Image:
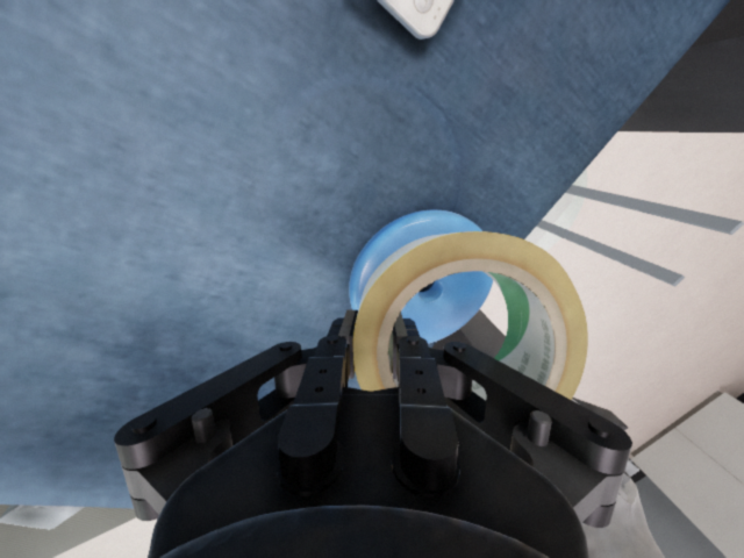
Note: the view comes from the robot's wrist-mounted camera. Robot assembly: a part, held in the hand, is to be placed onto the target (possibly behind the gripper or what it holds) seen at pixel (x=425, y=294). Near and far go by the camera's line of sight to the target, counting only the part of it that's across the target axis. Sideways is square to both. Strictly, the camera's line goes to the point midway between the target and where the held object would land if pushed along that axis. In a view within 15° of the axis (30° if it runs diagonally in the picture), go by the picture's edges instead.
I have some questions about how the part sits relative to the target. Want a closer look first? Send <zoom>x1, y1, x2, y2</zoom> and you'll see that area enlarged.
<zoom>280, 210, 550, 480</zoom>
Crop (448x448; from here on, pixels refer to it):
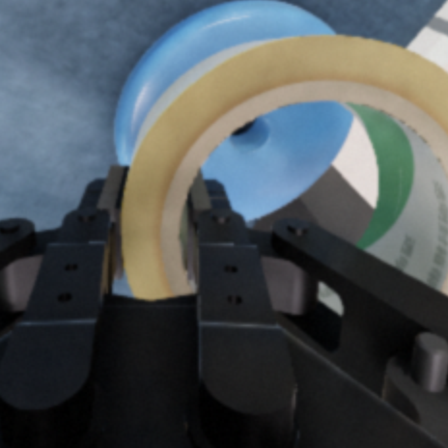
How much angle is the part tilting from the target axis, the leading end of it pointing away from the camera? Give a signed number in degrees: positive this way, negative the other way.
24
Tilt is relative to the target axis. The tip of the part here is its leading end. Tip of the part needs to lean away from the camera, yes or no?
No
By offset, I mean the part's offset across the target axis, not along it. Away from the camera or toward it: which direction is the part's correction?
Toward the camera.
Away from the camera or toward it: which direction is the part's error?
Away from the camera.
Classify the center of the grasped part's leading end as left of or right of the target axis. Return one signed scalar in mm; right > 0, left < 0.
1
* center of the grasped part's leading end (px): (273, 183)
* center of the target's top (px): (241, 140)
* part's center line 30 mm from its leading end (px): (297, 211)
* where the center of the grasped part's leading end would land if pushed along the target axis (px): (248, 147)
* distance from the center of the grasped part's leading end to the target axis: 5 mm
